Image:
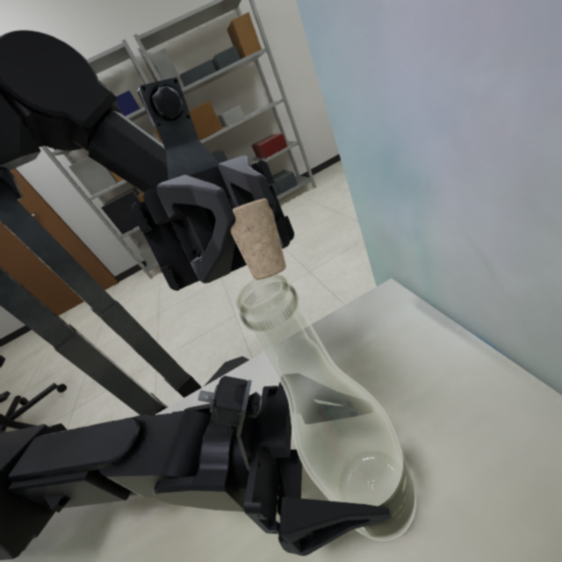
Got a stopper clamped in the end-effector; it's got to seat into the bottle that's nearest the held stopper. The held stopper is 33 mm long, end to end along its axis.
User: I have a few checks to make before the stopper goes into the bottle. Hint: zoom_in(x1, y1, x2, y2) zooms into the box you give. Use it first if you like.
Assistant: zoom_in(200, 160, 350, 310)
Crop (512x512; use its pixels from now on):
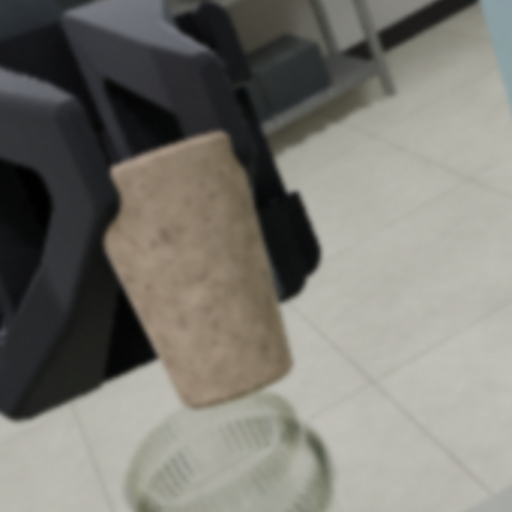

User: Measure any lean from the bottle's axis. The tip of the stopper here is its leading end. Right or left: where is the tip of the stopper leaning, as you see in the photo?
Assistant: left

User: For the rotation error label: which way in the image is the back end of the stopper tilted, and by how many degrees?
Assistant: Right, 8°

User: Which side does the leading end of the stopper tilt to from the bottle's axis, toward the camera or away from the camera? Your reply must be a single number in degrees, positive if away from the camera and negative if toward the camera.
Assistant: -21

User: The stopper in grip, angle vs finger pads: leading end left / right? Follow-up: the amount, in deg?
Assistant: Left, 3°

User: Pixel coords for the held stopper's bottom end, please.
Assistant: (239, 388)

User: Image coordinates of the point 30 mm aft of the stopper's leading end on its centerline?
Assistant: (164, 183)

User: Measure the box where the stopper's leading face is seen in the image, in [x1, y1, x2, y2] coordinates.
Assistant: [183, 366, 296, 411]

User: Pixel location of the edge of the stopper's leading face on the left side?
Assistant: (183, 409)

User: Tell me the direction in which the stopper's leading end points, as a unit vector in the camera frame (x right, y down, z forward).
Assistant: [0.34, 0.92, 0.19]

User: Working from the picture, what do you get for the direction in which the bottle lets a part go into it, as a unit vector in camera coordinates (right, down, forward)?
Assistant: [0.38, 0.75, 0.54]

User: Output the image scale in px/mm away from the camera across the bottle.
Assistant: 3.7

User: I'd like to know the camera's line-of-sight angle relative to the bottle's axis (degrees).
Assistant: 58°

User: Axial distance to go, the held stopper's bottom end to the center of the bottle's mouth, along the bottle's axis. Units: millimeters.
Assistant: 6 mm

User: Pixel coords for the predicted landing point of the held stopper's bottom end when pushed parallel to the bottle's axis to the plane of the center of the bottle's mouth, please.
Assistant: (257, 423)
